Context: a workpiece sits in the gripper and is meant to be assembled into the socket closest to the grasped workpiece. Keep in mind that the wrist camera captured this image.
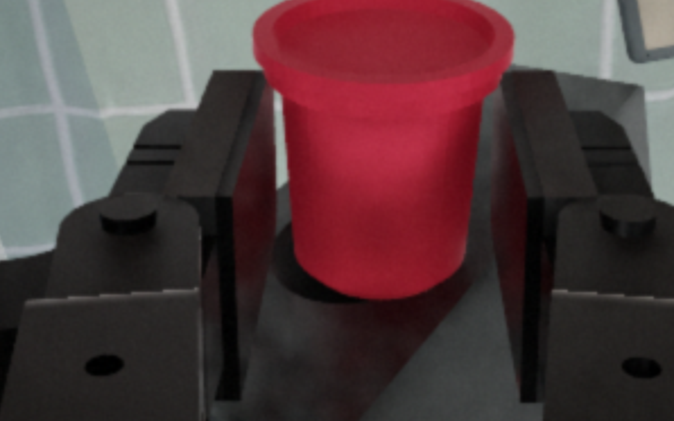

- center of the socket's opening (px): [362, 242]
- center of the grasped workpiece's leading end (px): [379, 260]
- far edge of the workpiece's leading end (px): [370, 219]
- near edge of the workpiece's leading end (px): [389, 306]
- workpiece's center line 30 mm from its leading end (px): [383, 32]
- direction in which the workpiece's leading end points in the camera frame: [-0.01, 0.93, 0.37]
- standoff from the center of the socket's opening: 2.0 mm
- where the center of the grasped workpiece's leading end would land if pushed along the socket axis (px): [381, 273]
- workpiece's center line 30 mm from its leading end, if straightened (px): [337, 45]
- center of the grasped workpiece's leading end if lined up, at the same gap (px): [360, 230]

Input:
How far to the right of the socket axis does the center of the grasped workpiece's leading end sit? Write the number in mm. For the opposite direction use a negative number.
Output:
1.6

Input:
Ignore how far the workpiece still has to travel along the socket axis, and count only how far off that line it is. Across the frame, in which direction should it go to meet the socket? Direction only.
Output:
left

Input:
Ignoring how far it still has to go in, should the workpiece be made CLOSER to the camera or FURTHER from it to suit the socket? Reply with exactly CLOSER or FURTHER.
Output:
FURTHER

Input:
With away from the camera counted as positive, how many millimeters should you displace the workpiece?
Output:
7.2 mm

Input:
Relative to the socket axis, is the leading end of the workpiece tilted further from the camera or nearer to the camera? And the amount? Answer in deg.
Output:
nearer, 4°

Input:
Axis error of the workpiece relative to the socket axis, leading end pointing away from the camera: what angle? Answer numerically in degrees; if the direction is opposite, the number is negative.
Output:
-4
